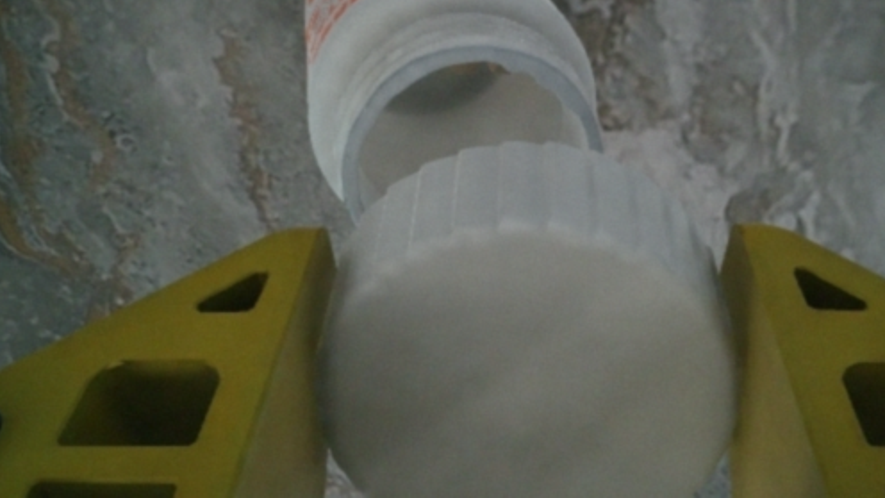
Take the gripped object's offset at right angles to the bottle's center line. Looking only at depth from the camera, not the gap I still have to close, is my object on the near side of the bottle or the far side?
It's on the far side.
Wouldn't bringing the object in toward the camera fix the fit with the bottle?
Yes
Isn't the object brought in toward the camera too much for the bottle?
No
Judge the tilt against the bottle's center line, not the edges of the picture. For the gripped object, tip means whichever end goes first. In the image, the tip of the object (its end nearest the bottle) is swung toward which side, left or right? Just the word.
right
